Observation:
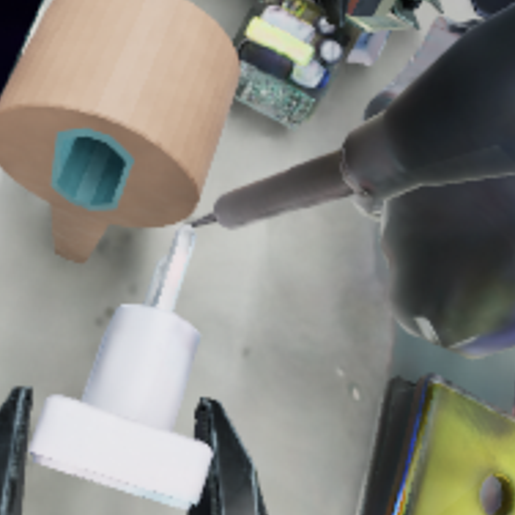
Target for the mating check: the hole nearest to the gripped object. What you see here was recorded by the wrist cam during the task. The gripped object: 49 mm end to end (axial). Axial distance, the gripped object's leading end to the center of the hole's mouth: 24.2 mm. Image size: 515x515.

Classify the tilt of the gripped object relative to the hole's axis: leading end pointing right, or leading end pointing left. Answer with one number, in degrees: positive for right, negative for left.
0

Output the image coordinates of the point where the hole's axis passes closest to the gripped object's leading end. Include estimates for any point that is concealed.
[55, 257]

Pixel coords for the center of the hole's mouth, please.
[88, 173]

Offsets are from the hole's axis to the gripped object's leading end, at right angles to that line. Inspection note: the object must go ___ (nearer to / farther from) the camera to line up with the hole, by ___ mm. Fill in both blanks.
Farther from, 33 mm

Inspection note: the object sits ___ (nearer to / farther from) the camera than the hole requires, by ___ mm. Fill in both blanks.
Nearer to, 33 mm

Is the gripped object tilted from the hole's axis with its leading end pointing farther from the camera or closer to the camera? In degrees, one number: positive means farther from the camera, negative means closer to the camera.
-2

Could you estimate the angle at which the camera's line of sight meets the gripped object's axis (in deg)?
68

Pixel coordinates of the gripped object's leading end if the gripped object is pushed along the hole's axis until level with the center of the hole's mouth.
[210, 144]

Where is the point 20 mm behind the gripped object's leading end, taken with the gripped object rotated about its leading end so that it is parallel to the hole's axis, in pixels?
[147, 336]

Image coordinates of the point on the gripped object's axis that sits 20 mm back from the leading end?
[147, 337]

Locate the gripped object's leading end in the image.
[177, 243]
